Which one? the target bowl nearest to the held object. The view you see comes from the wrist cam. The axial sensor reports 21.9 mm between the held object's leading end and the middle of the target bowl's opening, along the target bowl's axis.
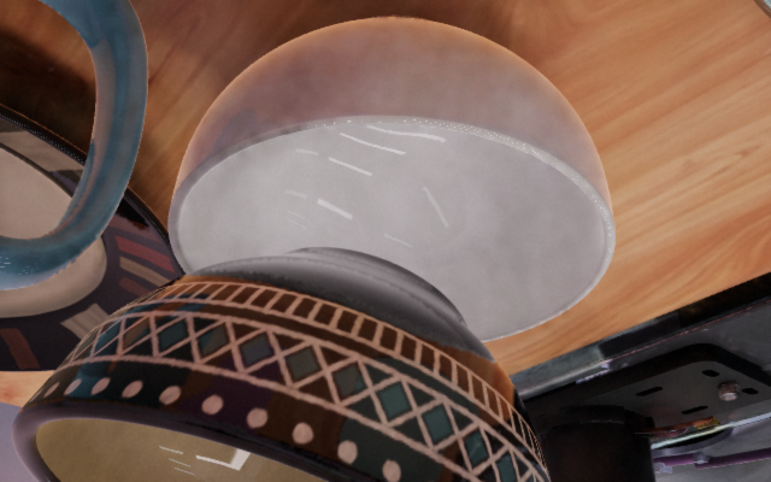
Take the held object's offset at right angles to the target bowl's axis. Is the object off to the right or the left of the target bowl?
It's off to the left.
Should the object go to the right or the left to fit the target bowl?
It should go to the right.
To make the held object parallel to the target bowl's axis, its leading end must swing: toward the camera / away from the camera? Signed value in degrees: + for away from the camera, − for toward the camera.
-5.4
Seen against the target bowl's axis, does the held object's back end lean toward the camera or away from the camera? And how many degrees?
toward, 5.4 degrees
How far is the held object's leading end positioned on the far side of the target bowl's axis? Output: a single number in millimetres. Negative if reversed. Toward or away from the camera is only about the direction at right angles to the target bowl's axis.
-10.1
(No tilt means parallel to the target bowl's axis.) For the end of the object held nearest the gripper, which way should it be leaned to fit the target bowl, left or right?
right
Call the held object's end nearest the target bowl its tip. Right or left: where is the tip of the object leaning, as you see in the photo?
right
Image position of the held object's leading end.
(364, 316)
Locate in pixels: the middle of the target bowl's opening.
(389, 260)
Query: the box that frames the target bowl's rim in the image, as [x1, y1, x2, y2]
[178, 126, 604, 348]
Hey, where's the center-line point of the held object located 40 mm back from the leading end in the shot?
(306, 465)
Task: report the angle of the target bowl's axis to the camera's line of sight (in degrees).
59.6 degrees
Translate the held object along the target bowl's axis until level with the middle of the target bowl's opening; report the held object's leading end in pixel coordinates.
(368, 240)
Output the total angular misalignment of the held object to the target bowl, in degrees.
16.6 degrees
